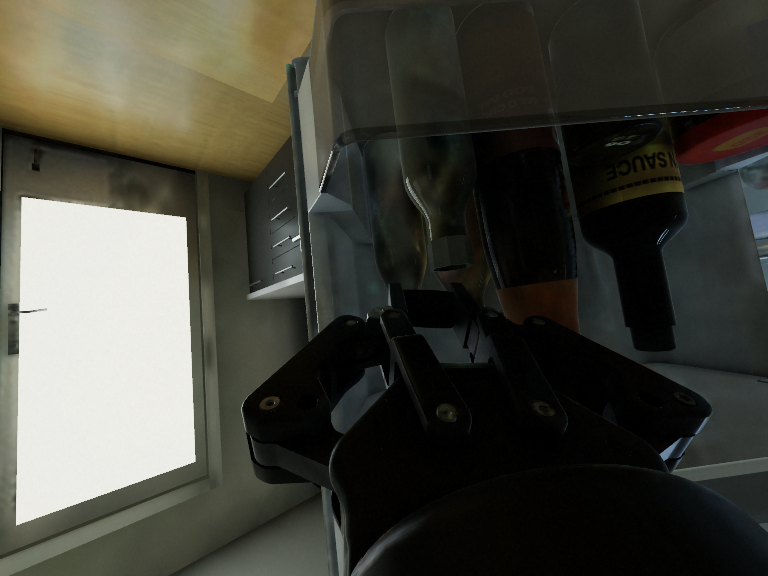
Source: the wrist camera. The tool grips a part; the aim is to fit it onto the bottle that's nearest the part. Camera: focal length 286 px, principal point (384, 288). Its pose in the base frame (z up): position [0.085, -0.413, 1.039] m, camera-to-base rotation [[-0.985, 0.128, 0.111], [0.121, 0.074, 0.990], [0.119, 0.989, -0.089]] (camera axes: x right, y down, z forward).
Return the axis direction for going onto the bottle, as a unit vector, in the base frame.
[0.00, 0.00, -1.00]
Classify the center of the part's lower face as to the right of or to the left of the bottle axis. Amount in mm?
Left, 15.3 mm
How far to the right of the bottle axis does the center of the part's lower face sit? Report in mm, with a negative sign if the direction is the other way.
-15.3
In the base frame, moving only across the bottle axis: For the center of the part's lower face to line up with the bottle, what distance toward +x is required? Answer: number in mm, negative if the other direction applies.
-16.0
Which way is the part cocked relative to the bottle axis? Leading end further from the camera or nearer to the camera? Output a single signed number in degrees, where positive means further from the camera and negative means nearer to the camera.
-1
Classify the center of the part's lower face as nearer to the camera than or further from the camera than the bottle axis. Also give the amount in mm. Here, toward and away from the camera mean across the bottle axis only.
Hard to tell from this view: somewhere between 25.0 mm nearer and 6.0 mm nearer. A closer look or another angle would help.
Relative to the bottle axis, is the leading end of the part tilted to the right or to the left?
Right
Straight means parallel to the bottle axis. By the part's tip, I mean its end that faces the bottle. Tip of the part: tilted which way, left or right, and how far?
10° to the right
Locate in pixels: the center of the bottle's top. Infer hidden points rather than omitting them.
(451, 268)
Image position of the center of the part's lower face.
(427, 290)
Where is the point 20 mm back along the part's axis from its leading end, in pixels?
(426, 326)
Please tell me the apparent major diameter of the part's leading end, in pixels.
55 px
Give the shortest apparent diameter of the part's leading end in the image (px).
2 px
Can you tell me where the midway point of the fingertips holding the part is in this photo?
(423, 298)
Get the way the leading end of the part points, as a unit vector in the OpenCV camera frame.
[0.05, -1.00, 0.04]
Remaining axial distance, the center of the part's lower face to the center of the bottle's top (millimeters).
12.1 mm
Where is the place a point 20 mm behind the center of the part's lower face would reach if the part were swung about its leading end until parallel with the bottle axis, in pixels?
(432, 326)
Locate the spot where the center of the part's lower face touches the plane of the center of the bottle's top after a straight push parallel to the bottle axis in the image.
(425, 270)
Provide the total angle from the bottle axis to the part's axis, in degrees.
10°
